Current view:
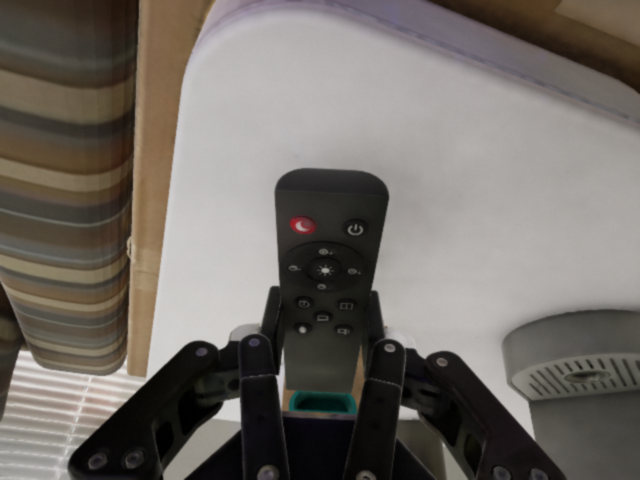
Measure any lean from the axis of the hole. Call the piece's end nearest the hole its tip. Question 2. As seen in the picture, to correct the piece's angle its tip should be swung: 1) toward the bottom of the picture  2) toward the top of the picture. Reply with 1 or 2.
2

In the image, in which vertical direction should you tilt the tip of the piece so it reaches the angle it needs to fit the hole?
Up

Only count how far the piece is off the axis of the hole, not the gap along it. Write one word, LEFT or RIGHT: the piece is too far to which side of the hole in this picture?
LEFT

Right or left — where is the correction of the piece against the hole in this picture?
Right

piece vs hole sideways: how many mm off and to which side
3.2 mm, left

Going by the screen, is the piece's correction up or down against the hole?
The correction is up on the screen.

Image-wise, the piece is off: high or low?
Low

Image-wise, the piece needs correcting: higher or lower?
Higher
